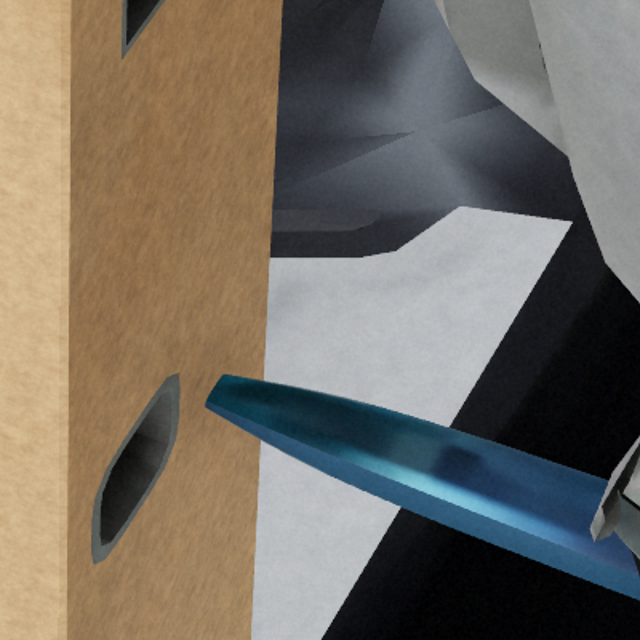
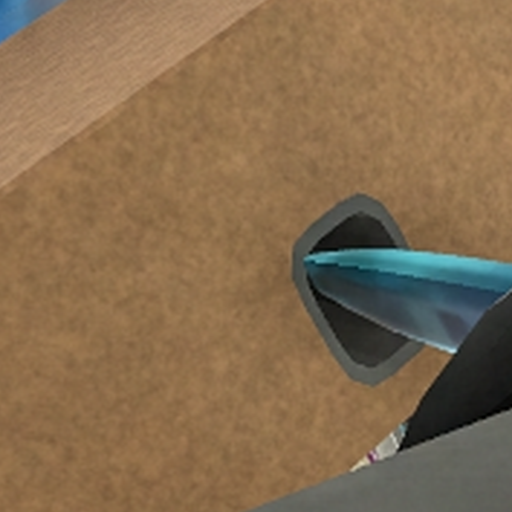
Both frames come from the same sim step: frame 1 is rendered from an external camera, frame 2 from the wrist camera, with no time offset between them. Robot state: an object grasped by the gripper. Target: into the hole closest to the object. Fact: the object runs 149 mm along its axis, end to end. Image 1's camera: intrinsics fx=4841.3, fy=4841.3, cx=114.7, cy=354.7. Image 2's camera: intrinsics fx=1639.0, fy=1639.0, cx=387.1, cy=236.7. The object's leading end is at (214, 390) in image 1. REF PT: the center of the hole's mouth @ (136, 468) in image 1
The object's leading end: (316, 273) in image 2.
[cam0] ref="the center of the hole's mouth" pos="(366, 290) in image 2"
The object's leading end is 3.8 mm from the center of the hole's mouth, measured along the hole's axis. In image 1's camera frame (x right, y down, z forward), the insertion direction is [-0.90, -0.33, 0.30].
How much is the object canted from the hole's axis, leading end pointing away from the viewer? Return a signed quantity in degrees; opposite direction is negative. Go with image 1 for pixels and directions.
1
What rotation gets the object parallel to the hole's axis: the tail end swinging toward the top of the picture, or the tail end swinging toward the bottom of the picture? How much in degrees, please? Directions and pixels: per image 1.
0°
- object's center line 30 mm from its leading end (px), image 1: (572, 520)
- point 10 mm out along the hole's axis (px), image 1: (252, 511)
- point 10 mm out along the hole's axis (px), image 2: (437, 306)
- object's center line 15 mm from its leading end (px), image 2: (428, 299)
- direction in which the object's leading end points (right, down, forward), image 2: [-0.57, -0.10, 0.81]
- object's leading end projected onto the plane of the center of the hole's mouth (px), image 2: (290, 268)
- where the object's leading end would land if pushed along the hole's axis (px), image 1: (170, 374)
